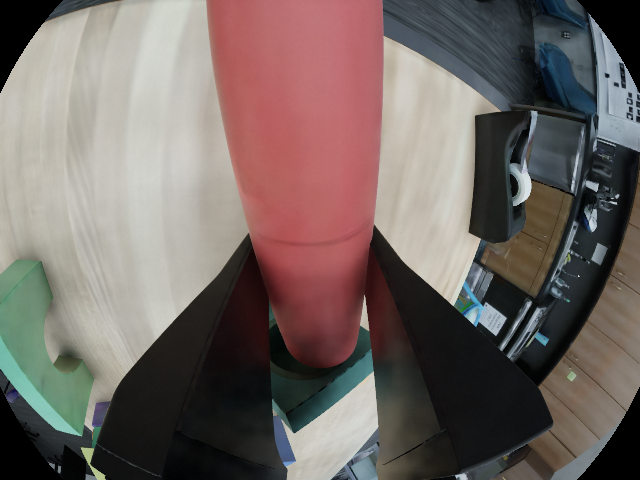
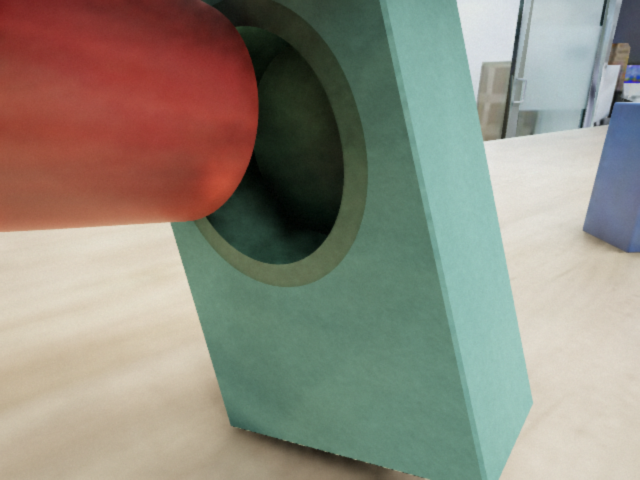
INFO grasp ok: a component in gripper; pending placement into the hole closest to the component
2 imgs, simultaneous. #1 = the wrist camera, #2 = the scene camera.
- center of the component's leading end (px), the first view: (320, 335)
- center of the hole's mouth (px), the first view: (301, 341)
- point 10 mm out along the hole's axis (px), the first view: (299, 329)
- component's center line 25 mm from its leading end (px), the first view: (318, 309)
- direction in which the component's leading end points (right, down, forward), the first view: [0.04, 0.77, 0.64]
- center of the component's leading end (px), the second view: (179, 114)
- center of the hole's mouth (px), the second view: (250, 153)
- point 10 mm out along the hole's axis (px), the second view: (208, 159)
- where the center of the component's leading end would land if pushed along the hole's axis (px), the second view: (216, 112)
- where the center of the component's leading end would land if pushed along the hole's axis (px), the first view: (321, 345)
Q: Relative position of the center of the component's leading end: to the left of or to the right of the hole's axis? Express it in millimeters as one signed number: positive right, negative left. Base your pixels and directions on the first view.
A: +10
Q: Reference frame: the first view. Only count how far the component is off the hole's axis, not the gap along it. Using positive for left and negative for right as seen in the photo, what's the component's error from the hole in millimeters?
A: -10 mm
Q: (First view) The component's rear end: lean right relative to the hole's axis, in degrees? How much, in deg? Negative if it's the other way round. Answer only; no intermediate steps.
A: -1
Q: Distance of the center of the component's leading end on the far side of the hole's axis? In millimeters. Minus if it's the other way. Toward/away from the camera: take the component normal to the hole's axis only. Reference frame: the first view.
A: -4
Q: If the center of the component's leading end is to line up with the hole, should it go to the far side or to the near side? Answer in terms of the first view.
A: far side
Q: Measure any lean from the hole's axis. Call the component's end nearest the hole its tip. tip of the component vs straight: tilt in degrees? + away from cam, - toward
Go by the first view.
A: +13°
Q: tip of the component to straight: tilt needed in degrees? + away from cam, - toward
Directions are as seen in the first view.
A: -13°
